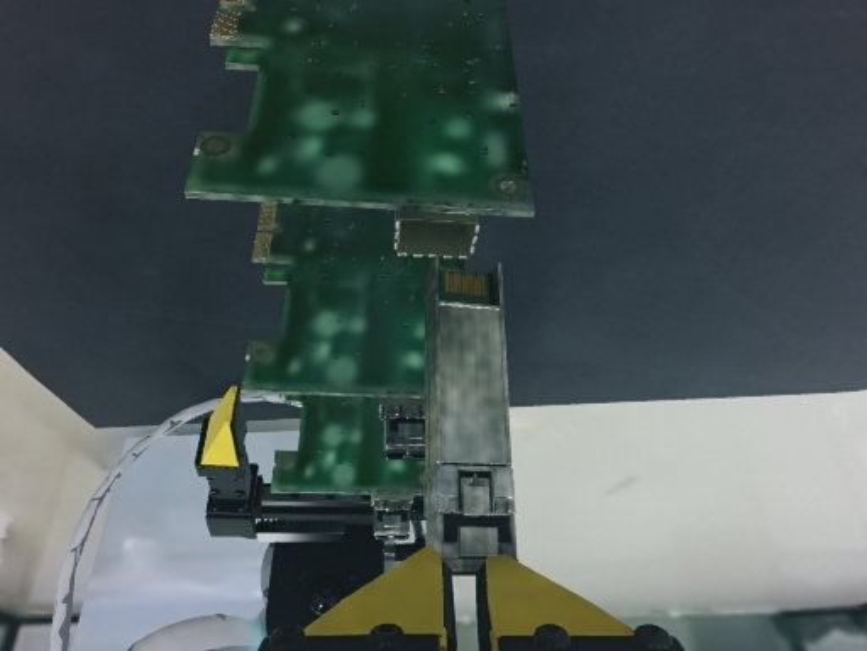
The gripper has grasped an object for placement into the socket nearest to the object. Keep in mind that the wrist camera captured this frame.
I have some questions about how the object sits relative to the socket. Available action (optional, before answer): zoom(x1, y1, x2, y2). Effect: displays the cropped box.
zoom(260, 180, 610, 530)
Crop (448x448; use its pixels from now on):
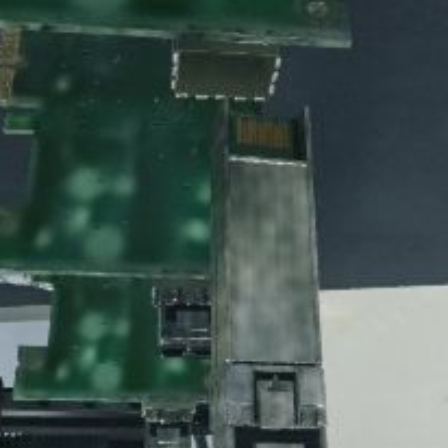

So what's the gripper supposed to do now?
Swing the object's rear end 11° towards the camera, pivoting on its leading end. Twist it 8° counterclockwise, as seen from its rear end. Shift the object 4.9 mm left and 7.0 mm towards the camera. Then guide it straight in.

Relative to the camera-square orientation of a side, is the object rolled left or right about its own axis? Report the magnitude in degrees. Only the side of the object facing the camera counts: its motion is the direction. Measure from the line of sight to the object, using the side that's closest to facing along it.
right, 17°

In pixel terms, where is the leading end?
(258, 110)

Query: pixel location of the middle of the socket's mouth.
(224, 75)

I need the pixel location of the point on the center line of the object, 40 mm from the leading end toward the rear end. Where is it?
(266, 371)

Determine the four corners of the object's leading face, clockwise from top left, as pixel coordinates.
(222, 92), (310, 102), (292, 126), (209, 117)

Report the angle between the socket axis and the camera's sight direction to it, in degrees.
49°

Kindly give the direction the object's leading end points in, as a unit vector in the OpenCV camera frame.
[-0.01, -0.93, 0.38]

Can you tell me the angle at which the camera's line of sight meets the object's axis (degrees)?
63°

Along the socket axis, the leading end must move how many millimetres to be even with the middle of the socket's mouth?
1.3 mm

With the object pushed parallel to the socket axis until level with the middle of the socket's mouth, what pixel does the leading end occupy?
(258, 103)
